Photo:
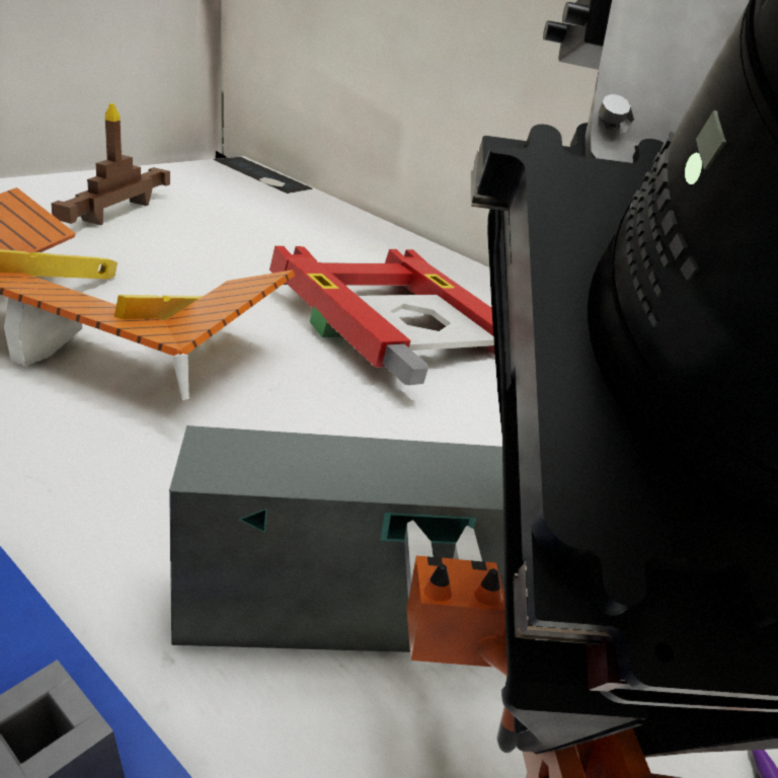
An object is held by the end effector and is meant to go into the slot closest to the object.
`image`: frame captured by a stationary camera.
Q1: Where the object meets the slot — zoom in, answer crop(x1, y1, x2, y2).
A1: crop(290, 438, 630, 778)
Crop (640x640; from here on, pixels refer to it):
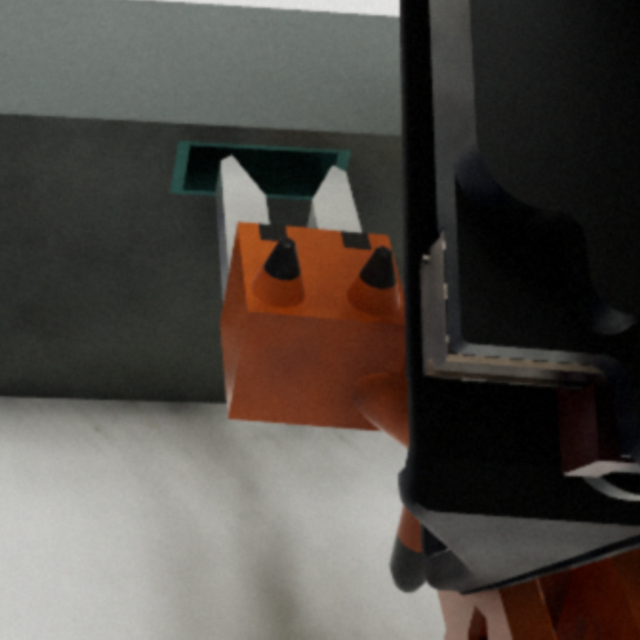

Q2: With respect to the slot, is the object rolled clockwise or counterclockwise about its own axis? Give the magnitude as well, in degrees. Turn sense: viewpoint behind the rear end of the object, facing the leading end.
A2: 1 deg clockwise

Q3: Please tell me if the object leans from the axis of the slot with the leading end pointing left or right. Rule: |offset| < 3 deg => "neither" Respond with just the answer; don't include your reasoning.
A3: neither

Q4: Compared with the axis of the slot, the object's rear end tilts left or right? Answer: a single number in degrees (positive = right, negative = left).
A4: -1

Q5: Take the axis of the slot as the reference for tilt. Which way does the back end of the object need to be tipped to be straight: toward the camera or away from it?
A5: The back end needs to be tipped away from the camera.

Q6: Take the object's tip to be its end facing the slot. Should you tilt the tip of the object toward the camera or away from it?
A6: toward

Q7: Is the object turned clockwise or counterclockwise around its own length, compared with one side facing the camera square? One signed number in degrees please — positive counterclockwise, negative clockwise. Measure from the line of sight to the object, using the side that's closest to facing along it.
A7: -17

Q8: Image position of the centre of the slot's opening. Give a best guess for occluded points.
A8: (260, 171)

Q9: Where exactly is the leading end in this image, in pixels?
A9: (279, 175)

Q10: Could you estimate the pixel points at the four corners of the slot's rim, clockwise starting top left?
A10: (190, 145), (338, 153), (328, 197), (182, 190)

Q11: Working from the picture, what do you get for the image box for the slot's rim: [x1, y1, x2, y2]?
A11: [182, 145, 338, 197]

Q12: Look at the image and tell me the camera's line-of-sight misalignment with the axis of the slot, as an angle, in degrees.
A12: 41

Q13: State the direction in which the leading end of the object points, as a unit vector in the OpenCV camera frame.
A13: [-0.03, -0.39, 0.92]

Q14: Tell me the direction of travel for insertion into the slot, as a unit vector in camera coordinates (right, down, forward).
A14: [-0.08, -0.51, 0.86]

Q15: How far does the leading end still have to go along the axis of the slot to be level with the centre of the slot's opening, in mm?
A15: 1.3 mm

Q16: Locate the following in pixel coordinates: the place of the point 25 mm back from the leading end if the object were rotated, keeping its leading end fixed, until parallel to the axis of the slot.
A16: (301, 284)

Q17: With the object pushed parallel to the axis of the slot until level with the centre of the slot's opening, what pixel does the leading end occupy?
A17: (278, 170)
